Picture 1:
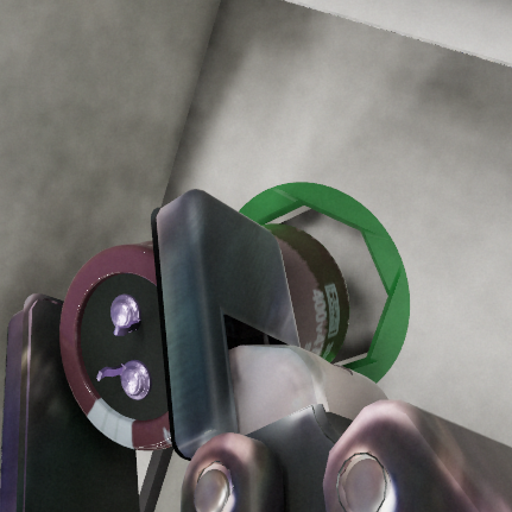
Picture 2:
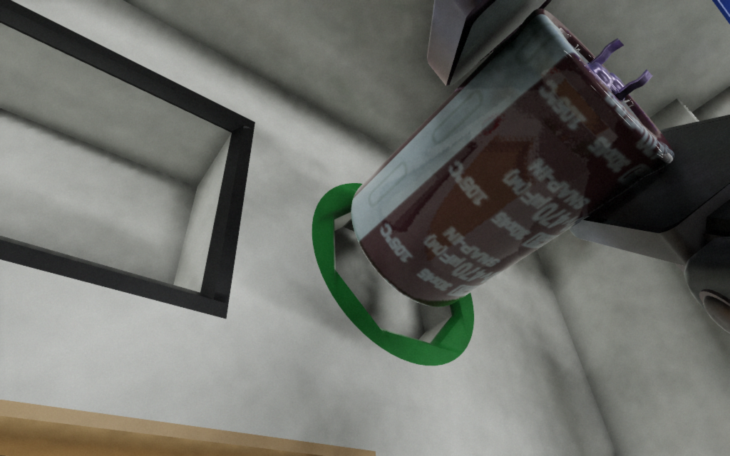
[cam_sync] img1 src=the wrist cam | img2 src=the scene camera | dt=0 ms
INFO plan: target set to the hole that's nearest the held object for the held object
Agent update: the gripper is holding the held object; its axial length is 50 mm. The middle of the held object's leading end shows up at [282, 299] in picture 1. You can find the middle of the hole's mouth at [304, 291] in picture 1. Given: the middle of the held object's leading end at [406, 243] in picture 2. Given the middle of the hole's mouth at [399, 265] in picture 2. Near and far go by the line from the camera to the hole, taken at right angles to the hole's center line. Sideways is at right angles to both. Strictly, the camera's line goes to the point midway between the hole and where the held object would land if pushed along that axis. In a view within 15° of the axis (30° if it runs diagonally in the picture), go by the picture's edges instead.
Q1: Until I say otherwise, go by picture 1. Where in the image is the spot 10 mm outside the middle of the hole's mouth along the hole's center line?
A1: [279, 299]
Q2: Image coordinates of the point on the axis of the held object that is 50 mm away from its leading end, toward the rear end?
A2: [109, 352]
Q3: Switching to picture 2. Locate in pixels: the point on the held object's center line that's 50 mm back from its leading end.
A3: [632, 59]
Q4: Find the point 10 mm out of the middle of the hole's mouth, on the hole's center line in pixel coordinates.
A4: [431, 240]
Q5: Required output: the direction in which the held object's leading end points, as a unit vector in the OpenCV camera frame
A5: [-0.60, 0.55, 0.57]
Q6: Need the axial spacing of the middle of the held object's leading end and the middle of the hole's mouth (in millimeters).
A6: 4.9 mm
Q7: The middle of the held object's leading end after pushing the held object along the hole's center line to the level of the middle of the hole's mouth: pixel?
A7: [392, 255]
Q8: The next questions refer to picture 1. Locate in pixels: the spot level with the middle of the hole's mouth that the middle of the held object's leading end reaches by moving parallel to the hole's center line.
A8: [294, 295]
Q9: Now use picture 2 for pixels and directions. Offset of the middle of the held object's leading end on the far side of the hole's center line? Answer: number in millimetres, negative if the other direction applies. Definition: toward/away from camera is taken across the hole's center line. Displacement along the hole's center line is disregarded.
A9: -0.1
